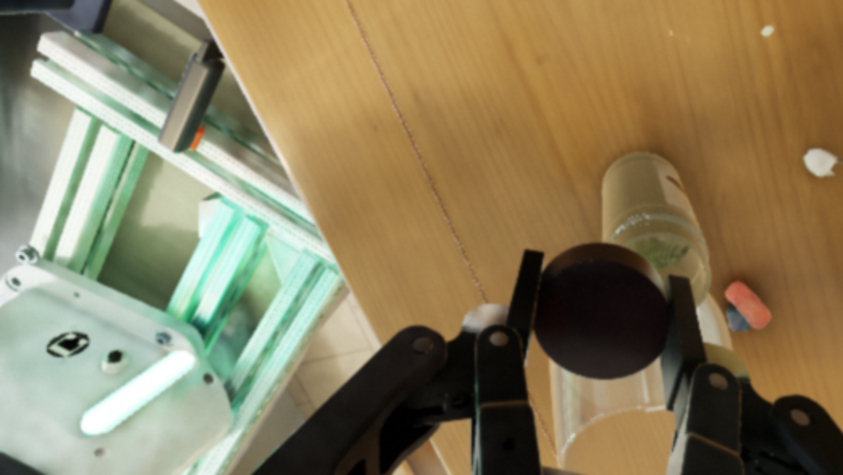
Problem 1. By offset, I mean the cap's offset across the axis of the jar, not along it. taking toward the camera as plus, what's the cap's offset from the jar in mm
+5.2 mm

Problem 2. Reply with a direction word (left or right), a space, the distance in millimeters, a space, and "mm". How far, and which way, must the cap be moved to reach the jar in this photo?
right 21.1 mm

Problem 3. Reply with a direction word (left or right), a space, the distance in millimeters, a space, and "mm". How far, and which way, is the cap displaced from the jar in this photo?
left 21.1 mm
